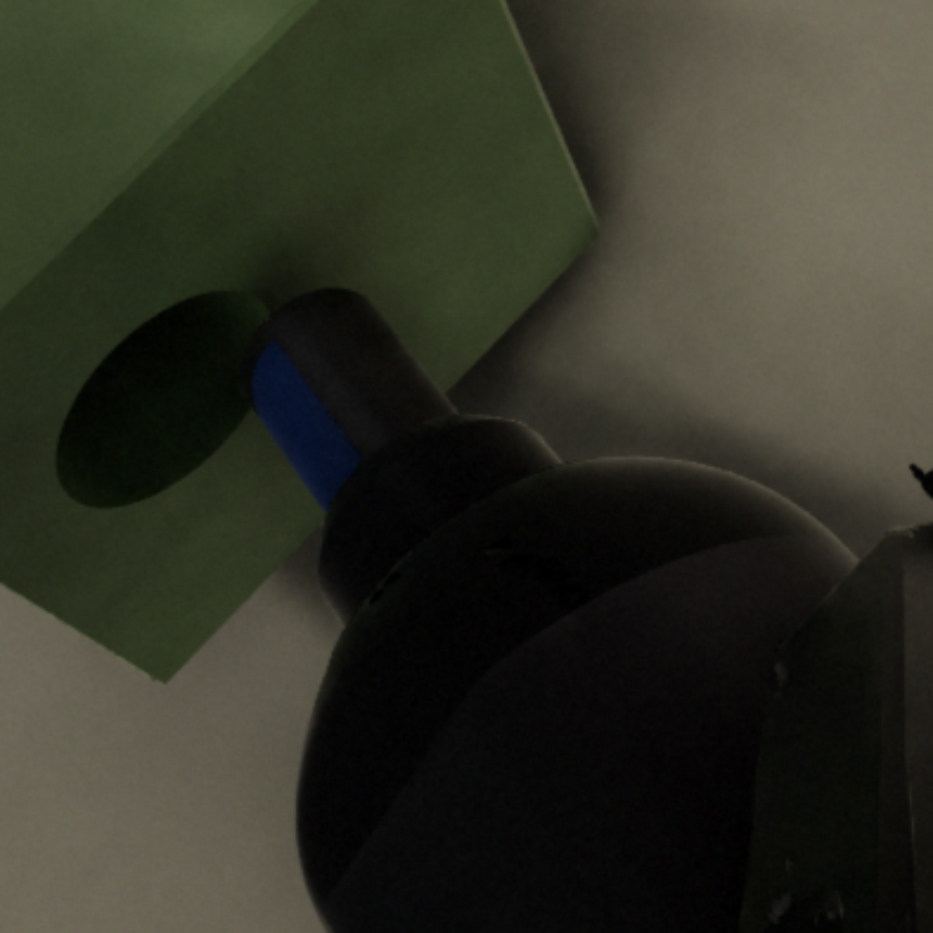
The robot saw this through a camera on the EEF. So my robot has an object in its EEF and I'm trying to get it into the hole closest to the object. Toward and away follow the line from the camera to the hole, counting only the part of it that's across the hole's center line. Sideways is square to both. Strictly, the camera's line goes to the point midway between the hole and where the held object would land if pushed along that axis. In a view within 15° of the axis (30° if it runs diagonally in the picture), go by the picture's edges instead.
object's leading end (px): [305, 345]
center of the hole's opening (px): [169, 401]
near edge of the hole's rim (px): [110, 352]
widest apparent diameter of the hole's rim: 273 px
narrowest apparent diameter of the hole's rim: 144 px
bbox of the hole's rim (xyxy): [55, 290, 274, 507]
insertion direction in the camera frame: [-0.69, -0.57, 0.45]
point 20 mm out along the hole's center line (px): [371, 596]
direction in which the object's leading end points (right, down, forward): [-0.54, -0.62, 0.57]
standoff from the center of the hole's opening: 3.1 mm
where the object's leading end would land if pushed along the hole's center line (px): [275, 318]
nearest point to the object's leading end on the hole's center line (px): [199, 430]
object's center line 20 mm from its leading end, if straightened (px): [514, 534]

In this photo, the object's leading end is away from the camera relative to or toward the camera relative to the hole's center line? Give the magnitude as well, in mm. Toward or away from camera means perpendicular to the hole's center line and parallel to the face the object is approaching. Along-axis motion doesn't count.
away, 2.4 mm

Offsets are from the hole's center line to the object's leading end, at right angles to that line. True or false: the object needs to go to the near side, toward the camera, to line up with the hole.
True

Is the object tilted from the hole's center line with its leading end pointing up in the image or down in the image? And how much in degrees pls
up, 9°

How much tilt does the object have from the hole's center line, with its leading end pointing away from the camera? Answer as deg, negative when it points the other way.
7

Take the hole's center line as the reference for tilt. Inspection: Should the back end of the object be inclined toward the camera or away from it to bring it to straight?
The back end should be inclined 7° away from the camera.

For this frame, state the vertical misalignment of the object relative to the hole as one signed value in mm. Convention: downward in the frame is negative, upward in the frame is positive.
+8.7 mm

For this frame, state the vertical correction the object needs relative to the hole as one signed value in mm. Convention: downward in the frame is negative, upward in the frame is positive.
-8.7 mm
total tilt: 12°
